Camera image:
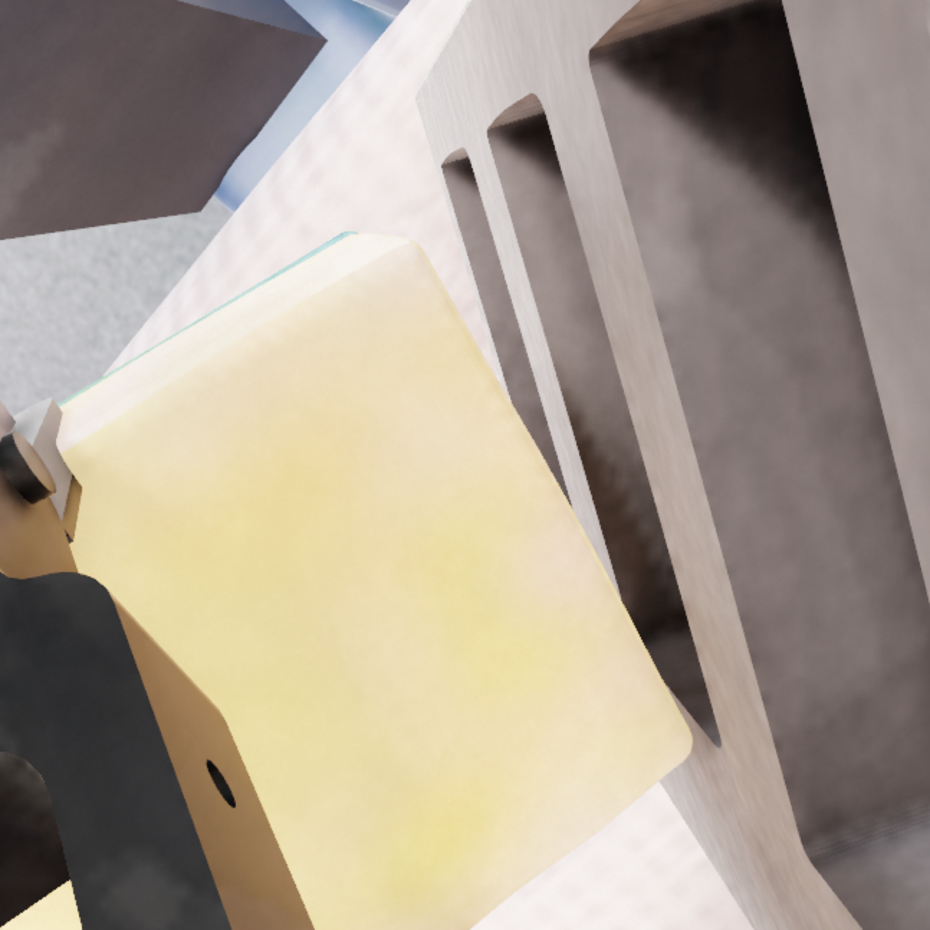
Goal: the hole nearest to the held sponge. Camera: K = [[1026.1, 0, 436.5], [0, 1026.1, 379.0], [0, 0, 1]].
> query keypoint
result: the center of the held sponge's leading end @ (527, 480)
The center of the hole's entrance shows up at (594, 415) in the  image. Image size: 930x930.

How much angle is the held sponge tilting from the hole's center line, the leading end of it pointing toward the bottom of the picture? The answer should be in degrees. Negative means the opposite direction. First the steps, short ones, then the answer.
Leading end at (527, 480)
30 mm back along its center line: (314, 625)
If it were straight, that would be at (285, 559)
The difference has a component of 70.1 px toward the bottom of the picture
At about 8.75 px/mm, that's 70.1 / 8.75 = 8.0 mm
Its rear end leans asin(8.0 / 30) = 15° that way, so its leading end points toward the top of the picture
Answer: -15
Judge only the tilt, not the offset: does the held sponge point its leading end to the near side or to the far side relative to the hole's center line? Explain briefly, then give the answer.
If it were straight, the held sponge would be seen about 83° from end-on
It's seen about 78° from end-on
Its rear end leans 83 - 78 = 5° to the near side, so its leading end points to the far side
Answer: far side
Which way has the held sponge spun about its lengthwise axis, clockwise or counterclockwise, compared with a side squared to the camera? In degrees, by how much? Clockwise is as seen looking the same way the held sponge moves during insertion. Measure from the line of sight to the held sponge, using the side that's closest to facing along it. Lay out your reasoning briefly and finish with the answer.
Across its leading end, its midline runs from (384, 224) to (649, 699)
Square to the camera, that would run from (366, 246) to (699, 731)
So it's rolled about 24° clockwise
Answer: clockwise, 24 deg
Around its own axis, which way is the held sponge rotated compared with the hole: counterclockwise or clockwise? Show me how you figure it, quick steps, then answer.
Across its leading end, its midline runs from (384, 224) to (649, 699)
Matched to the hole, that would run from (377, 226) to (662, 709)
So it's rolled about 6° clockwise
Answer: clockwise
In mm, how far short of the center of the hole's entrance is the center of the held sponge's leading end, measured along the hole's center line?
10.4 mm
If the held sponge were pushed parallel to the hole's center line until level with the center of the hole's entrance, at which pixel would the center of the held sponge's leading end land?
(608, 453)
